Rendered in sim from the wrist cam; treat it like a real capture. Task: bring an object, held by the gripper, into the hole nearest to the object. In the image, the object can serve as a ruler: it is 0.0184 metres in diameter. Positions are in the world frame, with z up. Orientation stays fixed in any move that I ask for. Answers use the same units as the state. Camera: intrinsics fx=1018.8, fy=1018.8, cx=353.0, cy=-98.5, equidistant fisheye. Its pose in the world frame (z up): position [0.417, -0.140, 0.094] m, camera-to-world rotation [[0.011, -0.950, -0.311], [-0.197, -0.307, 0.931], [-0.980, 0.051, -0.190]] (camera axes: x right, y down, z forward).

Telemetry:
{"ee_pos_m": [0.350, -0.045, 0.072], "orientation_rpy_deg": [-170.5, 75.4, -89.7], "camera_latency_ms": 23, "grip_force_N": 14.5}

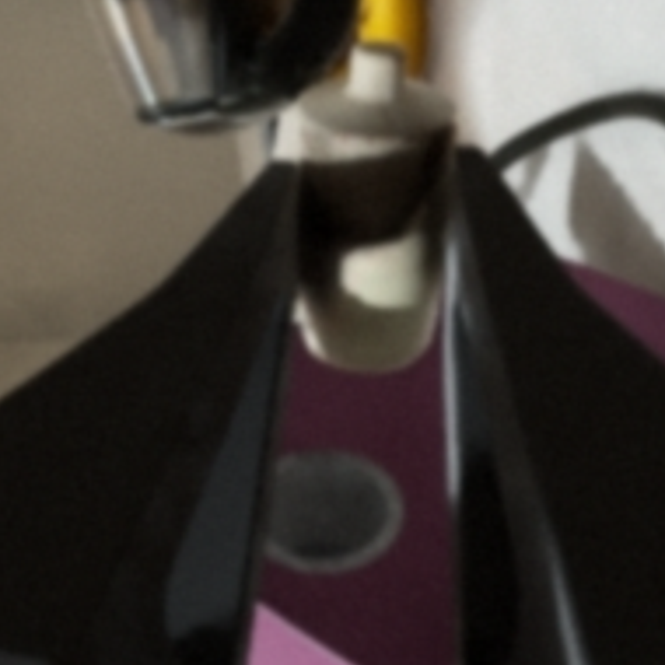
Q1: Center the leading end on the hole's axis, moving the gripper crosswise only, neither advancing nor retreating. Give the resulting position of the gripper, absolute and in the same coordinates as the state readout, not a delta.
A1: [0.350, -0.043, 0.077]

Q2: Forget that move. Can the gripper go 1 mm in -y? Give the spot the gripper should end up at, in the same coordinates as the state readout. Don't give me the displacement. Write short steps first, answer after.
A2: Now at [0.350, -0.045, 0.072]
Move by [0.000, -0.001, 0.000]
x: 0.350 + 0.000 = 0.350
y: -0.045 - 0.001 = -0.046
z: 0.072 + 0.000 = 0.072
Answer: [0.350, -0.046, 0.072]
